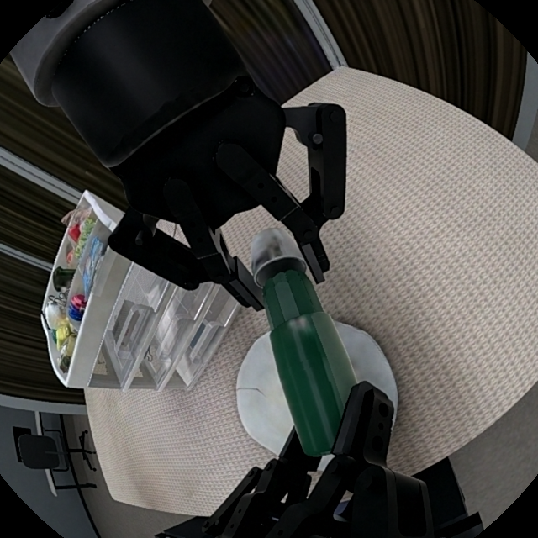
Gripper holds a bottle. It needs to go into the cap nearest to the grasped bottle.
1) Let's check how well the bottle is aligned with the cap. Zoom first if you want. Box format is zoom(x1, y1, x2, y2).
zoom(190, 170, 490, 470)
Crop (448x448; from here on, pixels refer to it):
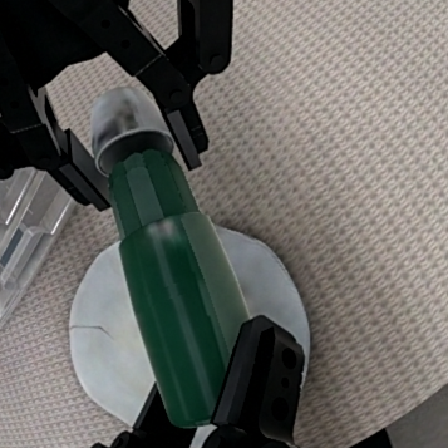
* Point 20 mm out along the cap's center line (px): (148, 192)
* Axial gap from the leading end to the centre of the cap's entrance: 12.9 mm
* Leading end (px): (142, 170)
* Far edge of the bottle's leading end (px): (147, 186)

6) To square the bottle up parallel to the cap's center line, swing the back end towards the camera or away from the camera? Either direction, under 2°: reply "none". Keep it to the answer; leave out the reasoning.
none
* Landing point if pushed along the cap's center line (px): (134, 147)

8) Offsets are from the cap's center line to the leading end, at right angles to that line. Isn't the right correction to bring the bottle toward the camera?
No

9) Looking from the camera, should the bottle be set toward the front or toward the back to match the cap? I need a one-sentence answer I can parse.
It should be set toward the back.
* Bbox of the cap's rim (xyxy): [100, 131, 171, 177]
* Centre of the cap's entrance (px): (136, 156)
